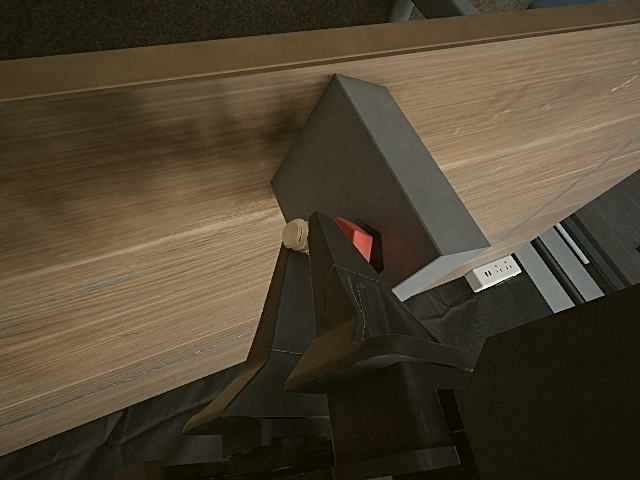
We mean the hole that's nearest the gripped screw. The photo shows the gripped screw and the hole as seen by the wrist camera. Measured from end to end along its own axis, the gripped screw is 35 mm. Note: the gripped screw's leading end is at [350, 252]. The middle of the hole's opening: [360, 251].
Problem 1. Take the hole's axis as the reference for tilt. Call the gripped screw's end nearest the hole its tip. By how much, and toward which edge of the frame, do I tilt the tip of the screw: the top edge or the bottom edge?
19° toward the top edge

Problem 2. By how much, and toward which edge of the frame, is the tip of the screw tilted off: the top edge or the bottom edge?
19° toward the bottom edge

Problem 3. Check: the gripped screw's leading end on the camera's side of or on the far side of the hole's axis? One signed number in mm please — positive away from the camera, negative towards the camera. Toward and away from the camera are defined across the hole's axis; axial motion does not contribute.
0.0

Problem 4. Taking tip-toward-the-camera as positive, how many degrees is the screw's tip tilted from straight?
-8 degrees

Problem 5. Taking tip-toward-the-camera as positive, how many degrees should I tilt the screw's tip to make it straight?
8 degrees

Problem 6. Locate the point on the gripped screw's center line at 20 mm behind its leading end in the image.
[318, 241]

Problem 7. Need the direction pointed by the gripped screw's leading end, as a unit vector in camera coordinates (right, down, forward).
[0.71, 0.25, 0.66]

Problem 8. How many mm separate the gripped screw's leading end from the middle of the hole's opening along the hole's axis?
6.4 mm

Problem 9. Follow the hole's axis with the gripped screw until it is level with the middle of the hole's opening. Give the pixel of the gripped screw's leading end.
[360, 251]

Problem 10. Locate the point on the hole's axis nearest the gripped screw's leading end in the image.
[350, 253]
